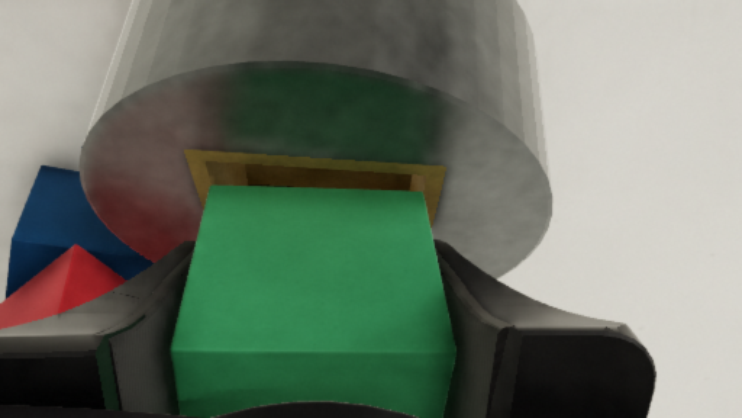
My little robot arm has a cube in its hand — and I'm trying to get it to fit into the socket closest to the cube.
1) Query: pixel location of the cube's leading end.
[315, 268]
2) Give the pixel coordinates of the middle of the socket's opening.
[318, 224]
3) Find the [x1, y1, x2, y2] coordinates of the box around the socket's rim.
[204, 160, 426, 272]
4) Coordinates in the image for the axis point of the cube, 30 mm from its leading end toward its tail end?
[313, 359]
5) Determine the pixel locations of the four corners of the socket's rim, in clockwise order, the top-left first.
[204, 160], [426, 175], [406, 272], [234, 261]
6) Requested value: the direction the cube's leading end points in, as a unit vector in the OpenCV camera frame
[-0.05, -0.59, 0.81]
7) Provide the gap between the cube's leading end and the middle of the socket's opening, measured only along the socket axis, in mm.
13 mm
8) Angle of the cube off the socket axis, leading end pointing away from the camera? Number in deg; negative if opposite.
23.3
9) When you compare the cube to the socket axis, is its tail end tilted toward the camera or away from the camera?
Toward
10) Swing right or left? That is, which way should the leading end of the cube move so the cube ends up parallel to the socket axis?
Right
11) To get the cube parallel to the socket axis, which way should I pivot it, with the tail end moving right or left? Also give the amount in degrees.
Left, 3.0°
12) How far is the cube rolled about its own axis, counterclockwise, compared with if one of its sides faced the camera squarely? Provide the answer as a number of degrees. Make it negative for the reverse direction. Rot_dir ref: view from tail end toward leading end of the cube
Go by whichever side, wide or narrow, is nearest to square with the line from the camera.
-0.4
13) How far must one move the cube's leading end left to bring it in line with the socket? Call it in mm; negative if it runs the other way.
0
